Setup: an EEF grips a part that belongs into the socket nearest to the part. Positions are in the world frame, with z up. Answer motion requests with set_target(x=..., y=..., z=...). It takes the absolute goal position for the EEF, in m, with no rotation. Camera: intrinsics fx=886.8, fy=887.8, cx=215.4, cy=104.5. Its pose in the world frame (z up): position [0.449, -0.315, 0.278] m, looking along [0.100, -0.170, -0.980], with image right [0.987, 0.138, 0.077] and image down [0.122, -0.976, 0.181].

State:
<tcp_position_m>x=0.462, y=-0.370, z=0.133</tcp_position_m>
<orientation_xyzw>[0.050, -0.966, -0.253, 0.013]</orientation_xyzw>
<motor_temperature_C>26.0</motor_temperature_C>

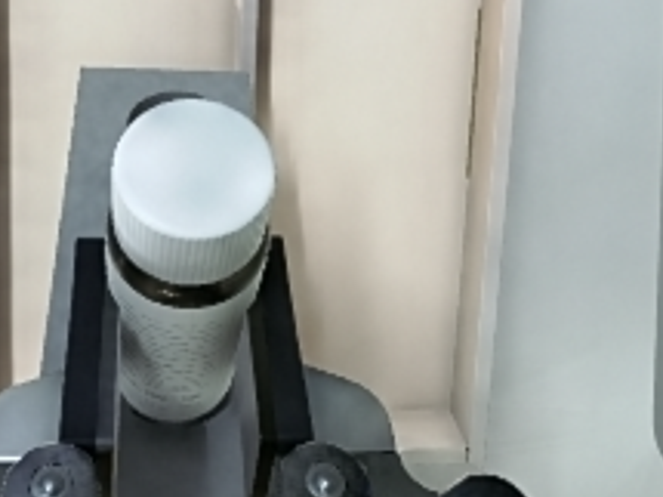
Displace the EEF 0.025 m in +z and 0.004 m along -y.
set_target(x=0.462, y=-0.374, z=0.158)
